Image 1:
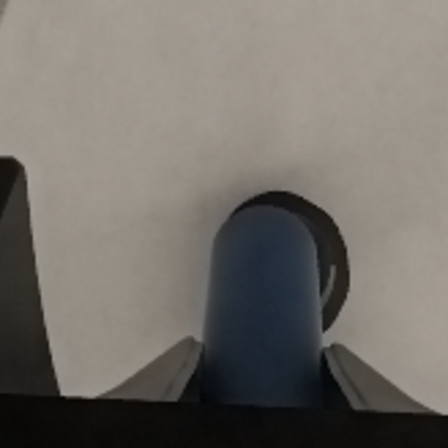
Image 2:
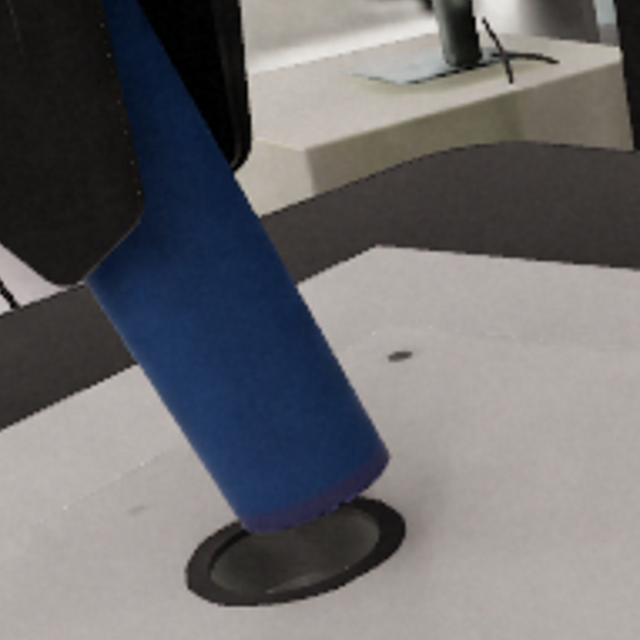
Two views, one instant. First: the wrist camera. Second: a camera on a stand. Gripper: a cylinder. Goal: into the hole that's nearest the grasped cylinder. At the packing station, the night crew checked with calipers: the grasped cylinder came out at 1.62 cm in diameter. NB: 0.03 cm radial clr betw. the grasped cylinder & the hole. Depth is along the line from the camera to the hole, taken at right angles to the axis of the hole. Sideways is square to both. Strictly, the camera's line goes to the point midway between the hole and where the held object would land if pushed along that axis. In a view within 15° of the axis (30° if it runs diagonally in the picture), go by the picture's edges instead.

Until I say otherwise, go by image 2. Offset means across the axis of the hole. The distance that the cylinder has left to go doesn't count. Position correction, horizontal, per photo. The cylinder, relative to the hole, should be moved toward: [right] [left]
Left

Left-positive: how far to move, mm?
4 mm

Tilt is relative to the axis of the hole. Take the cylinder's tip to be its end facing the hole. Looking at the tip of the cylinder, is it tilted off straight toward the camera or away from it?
Toward

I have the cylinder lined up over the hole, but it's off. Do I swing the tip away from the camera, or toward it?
Away from the camera.
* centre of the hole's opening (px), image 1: [279, 270]
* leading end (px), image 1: [263, 257]
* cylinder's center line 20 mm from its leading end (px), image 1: [262, 336]
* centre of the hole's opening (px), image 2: [295, 547]
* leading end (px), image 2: [319, 492]
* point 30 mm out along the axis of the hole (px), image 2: [200, 265]
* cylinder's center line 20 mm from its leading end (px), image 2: [212, 313]
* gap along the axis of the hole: 5 mm
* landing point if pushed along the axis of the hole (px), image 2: [333, 536]
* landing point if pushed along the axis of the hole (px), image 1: [264, 248]
